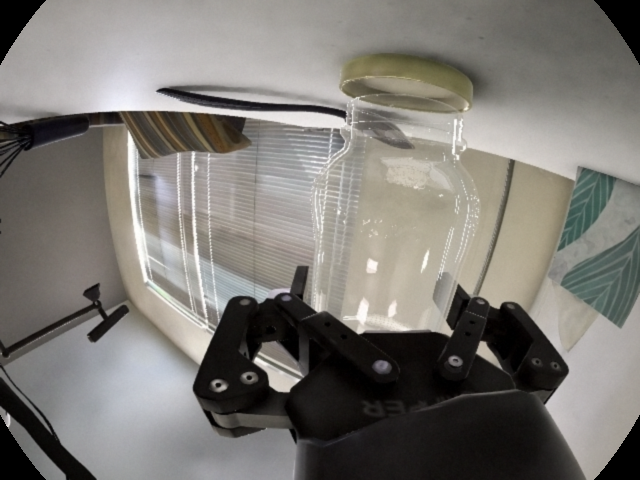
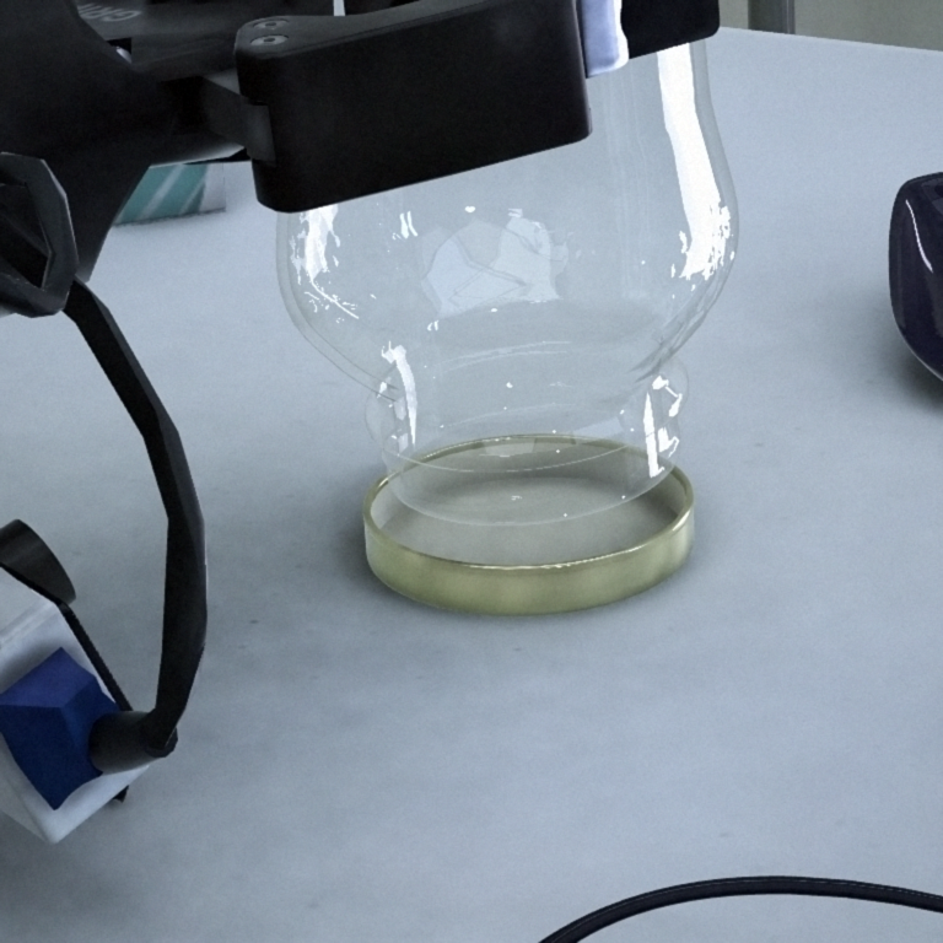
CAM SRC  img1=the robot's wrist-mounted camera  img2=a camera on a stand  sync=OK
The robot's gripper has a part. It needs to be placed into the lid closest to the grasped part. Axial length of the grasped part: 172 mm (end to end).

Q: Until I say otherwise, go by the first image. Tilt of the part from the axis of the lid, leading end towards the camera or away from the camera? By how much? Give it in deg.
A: 2.9° away
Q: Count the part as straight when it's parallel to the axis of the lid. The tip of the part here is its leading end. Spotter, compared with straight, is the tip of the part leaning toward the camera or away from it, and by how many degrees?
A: Away from the camera, 2.9°
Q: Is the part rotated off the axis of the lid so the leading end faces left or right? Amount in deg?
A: 2.4° left
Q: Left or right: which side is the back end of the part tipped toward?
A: Right
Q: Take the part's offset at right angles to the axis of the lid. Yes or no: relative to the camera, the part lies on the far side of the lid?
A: Yes
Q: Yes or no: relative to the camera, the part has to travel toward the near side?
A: Yes
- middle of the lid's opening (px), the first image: [405, 97]
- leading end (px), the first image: [405, 110]
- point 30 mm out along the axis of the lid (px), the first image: [399, 155]
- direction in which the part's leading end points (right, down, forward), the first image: [0.07, -0.95, -0.30]
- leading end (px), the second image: [534, 465]
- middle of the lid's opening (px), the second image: [527, 497]
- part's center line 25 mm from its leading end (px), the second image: [520, 349]
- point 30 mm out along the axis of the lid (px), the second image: [521, 357]
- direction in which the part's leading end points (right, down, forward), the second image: [0.12, 0.91, 0.40]
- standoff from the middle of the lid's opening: 6 mm
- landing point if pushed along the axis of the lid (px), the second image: [535, 492]
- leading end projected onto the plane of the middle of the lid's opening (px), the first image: [406, 99]
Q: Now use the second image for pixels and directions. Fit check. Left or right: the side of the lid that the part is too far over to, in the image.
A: Right
